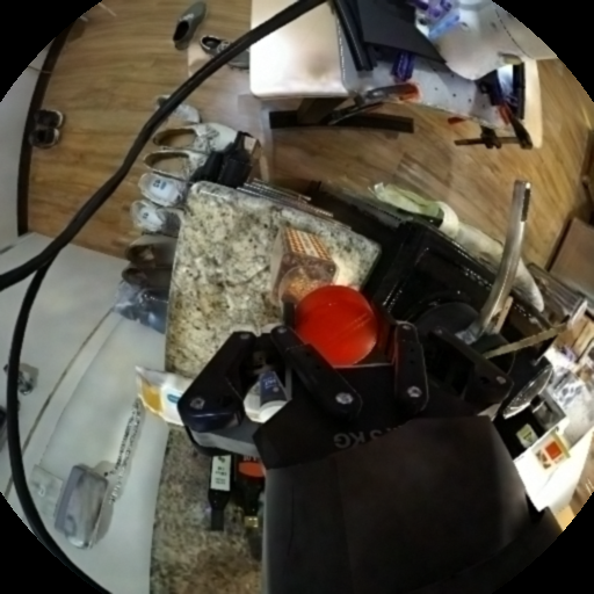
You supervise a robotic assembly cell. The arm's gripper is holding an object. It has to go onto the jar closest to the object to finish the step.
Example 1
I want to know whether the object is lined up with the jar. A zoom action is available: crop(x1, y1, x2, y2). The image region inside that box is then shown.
crop(240, 190, 410, 360)
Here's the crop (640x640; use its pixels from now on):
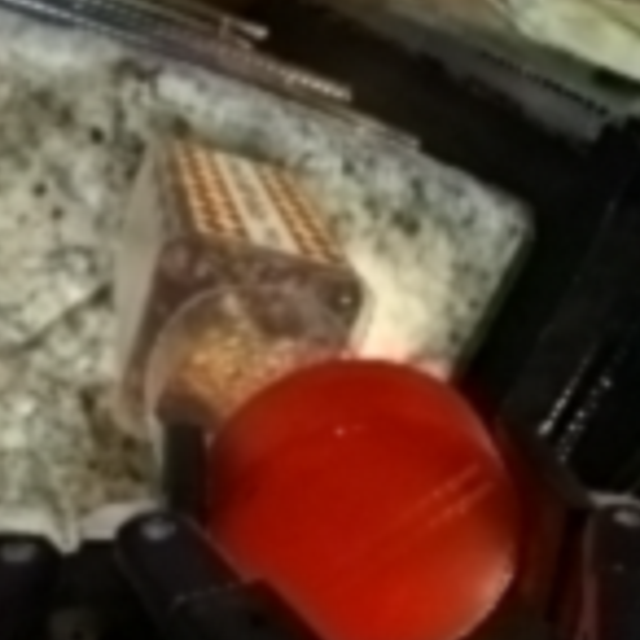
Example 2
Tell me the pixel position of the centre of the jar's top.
(264, 429)
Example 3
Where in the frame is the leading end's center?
(347, 495)
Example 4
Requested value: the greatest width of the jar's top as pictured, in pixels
224 px
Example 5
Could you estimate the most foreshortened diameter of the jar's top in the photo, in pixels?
188 px
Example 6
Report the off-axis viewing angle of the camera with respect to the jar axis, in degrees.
33°
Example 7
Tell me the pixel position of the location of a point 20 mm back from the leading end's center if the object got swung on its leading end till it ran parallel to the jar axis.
(373, 562)
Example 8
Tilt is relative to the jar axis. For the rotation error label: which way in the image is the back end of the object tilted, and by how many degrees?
Left, 3°
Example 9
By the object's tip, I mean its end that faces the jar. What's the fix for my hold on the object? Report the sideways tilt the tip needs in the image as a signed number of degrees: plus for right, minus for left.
-3°
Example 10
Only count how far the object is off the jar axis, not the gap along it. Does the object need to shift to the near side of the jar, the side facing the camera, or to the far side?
far
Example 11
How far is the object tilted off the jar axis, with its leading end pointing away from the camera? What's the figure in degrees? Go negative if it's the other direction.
4
